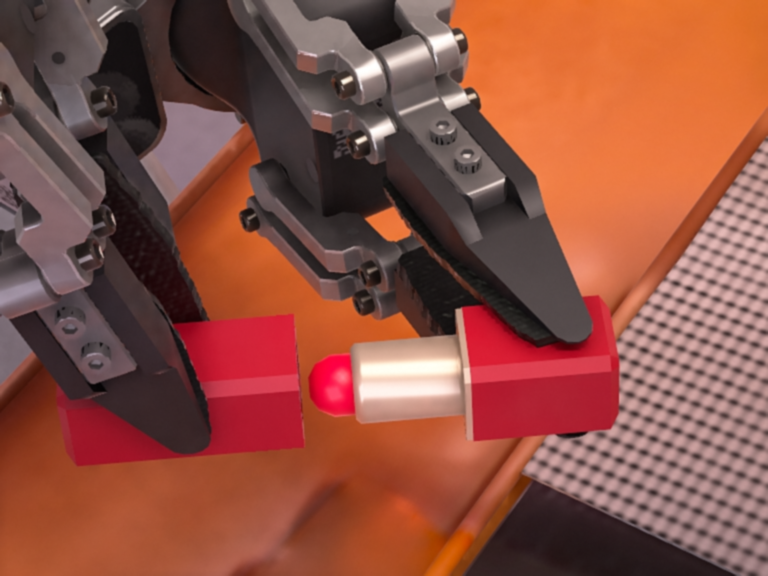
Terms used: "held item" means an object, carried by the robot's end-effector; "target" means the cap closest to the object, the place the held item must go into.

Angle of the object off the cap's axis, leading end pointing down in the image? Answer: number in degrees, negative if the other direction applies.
0
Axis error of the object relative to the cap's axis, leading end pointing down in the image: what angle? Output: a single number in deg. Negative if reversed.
0
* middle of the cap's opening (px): [299, 380]
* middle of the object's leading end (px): [309, 387]
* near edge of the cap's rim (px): [298, 380]
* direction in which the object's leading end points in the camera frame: [-1.00, 0.09, -0.02]
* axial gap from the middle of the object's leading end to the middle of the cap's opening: 1.9 mm
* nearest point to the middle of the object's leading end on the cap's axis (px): [308, 379]
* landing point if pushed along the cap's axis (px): [299, 388]
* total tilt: 0°
